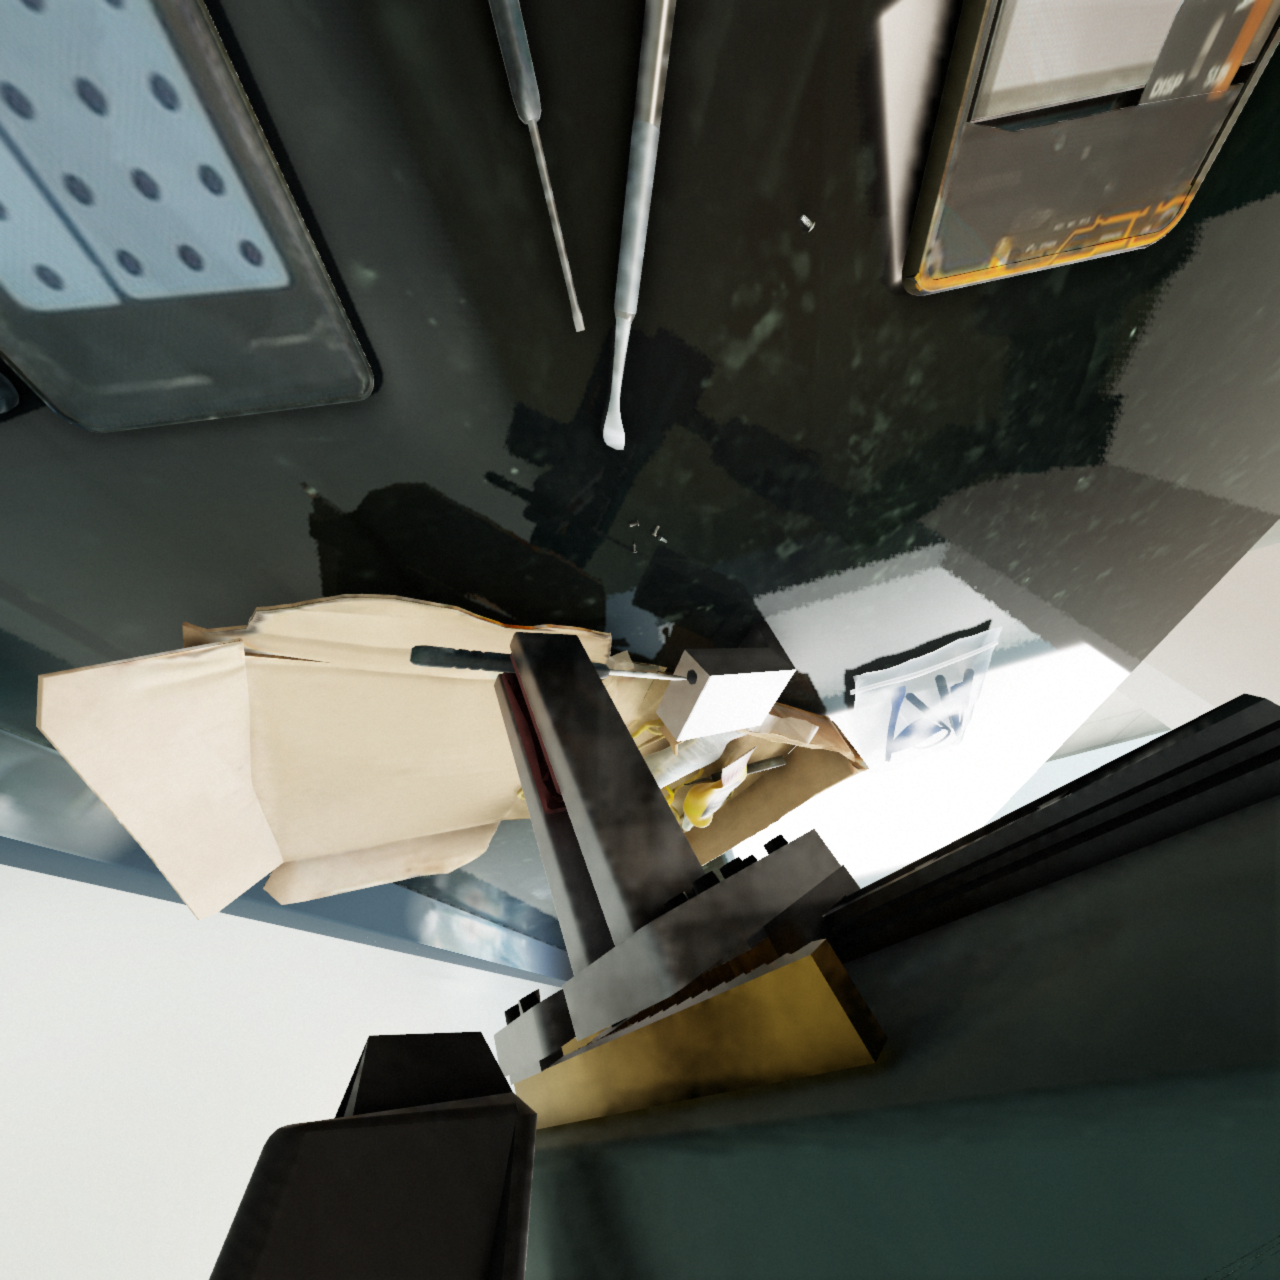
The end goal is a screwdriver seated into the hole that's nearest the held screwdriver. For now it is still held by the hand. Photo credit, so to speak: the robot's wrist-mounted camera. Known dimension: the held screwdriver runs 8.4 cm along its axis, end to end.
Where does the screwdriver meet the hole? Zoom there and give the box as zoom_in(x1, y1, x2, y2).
zoom_in(590, 620, 700, 730)
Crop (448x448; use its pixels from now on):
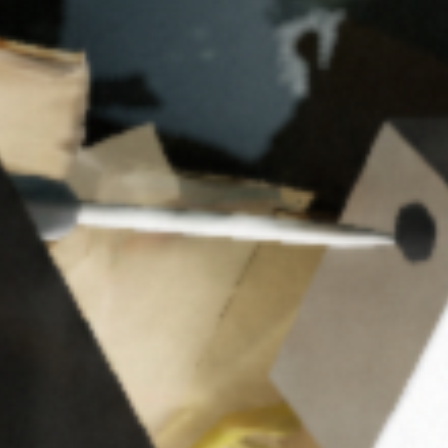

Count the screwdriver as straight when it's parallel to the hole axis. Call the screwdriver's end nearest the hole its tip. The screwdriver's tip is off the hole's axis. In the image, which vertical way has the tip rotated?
Down

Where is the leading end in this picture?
[391, 239]

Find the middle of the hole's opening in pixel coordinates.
[415, 232]

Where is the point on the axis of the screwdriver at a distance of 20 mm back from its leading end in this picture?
[200, 222]

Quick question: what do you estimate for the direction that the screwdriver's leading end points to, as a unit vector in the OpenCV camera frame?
[0.82, 0.12, 0.56]

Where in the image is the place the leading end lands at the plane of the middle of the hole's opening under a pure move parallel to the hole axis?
[417, 237]

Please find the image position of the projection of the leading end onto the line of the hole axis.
[388, 234]
